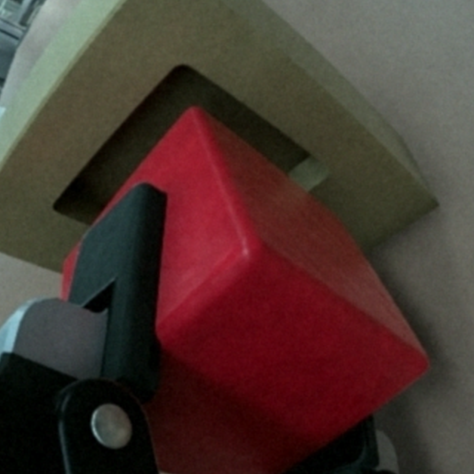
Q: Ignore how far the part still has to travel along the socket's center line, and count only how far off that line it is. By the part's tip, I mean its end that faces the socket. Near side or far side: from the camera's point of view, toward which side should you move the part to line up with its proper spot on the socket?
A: Near side
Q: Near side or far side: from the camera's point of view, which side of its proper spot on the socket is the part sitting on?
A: Far side
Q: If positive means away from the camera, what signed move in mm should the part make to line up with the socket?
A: -4.1 mm
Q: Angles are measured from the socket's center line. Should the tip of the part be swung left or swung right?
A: It should be swung right.
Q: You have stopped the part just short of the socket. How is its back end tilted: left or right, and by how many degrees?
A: Right, 4.0°
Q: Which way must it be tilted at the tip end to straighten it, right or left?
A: right
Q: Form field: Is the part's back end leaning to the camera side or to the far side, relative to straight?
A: The back end leans 15.5° to the camera side.
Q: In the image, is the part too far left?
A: No
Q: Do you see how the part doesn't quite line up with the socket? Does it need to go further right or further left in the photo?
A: It needs to go further left.
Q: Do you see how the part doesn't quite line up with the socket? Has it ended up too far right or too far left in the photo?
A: It's ended up too far right.
